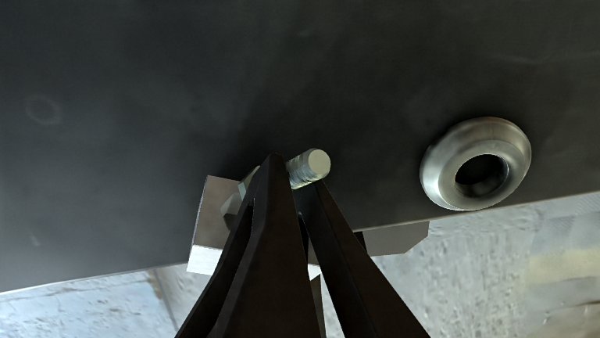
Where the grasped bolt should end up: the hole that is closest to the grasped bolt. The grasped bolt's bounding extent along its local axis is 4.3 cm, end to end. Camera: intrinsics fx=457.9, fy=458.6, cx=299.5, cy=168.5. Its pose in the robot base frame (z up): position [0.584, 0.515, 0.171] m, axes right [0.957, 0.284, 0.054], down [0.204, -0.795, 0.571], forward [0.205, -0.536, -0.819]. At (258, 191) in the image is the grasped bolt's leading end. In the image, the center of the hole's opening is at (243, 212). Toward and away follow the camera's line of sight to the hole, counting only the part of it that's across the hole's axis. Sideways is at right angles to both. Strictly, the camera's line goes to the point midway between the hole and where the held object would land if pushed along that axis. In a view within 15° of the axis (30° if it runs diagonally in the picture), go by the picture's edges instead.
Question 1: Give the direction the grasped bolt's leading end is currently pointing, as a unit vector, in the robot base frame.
[-0.21, -0.77, -0.60]
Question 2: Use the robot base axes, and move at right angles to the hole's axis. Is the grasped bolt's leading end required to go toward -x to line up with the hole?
yes
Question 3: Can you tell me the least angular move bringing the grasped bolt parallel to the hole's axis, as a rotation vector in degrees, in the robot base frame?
[-9, -6, 11]
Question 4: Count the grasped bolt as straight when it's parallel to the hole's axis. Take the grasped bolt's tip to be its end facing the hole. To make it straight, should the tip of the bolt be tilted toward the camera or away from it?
The tip should be tilted 5° toward the camera.
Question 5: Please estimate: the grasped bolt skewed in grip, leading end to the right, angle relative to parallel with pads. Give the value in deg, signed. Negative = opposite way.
0
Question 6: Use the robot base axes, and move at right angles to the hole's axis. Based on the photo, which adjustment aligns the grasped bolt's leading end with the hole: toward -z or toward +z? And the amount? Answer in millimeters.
+z, 3 mm
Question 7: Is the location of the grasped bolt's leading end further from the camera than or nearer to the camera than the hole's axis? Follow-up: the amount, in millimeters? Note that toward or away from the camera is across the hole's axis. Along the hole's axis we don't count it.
further, 4 mm
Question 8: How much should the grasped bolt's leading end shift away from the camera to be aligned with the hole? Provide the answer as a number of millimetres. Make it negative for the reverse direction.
-4
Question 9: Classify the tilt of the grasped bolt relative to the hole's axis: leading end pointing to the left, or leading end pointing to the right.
left
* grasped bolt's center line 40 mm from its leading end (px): (314, 164)
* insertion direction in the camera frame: [-0.27, 0.42, 0.87]
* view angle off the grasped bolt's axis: 25°
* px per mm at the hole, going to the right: 2.7
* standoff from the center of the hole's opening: 14 mm
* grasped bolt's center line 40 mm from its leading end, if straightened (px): (287, 135)
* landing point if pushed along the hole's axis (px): (250, 205)
